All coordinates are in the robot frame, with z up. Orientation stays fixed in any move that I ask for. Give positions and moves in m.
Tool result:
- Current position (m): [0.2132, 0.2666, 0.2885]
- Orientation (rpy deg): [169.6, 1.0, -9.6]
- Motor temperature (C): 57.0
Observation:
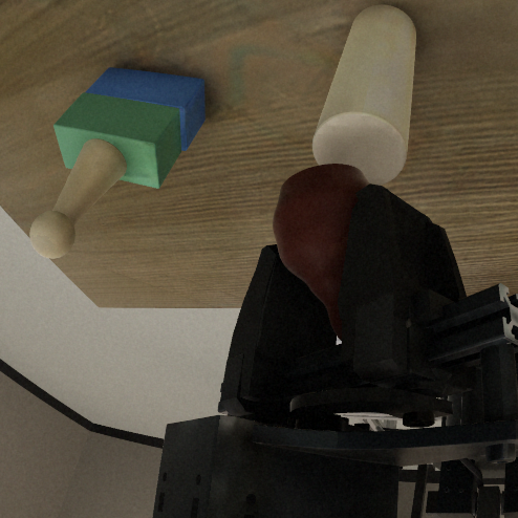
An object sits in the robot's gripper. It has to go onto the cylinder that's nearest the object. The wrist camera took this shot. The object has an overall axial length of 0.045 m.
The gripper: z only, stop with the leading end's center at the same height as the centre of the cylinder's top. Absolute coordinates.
[0.2132, 0.2666, 0.2747]
